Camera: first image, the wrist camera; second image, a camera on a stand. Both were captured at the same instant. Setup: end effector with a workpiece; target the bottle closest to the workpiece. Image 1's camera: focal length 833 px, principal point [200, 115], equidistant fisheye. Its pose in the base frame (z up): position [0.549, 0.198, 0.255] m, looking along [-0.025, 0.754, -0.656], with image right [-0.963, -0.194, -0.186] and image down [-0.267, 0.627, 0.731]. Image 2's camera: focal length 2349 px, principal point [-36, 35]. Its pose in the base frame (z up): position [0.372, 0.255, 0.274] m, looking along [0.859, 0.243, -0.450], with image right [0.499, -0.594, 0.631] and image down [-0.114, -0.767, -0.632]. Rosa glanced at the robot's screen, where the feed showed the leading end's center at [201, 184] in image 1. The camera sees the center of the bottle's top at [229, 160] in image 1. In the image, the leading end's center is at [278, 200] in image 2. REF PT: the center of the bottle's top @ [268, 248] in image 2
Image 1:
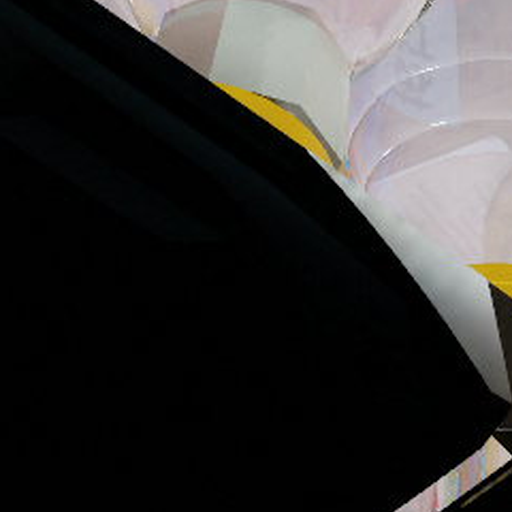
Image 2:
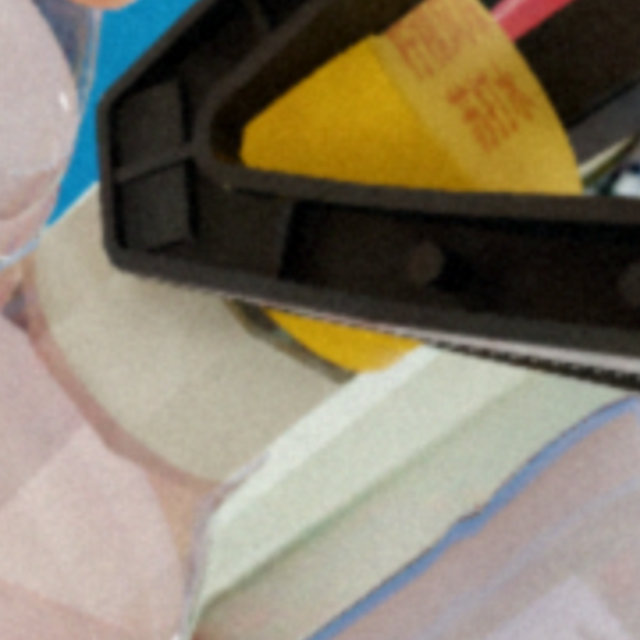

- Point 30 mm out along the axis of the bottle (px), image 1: [176, 402]
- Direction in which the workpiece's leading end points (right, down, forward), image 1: [0.20, -0.66, 0.73]
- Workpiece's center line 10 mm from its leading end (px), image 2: [376, 132]
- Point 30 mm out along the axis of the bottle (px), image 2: [550, 6]
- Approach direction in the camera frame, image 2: [-0.63, 0.63, 0.45]
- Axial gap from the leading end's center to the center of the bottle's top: 2.3 mm
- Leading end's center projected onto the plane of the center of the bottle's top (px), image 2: [258, 217]
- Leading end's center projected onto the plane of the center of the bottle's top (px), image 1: [205, 168]

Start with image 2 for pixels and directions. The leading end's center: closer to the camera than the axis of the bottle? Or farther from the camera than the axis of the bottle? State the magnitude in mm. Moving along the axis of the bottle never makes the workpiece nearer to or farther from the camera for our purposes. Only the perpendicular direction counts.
2.6 mm farther

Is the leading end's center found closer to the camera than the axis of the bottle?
No

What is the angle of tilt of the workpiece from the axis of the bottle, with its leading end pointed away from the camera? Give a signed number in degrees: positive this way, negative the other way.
-1

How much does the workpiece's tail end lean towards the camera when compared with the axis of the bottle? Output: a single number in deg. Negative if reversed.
-1

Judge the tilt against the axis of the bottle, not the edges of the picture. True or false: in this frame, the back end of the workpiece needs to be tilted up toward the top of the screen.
True

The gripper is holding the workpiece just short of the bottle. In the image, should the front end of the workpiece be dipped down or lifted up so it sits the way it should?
down

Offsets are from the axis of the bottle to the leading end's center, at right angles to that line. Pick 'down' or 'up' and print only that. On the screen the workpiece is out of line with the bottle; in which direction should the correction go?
down

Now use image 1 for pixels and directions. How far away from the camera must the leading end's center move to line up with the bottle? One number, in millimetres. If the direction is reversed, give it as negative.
-2.4

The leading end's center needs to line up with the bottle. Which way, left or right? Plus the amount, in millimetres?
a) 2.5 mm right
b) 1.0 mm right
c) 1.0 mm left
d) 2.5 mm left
a

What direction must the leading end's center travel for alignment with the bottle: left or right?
Right
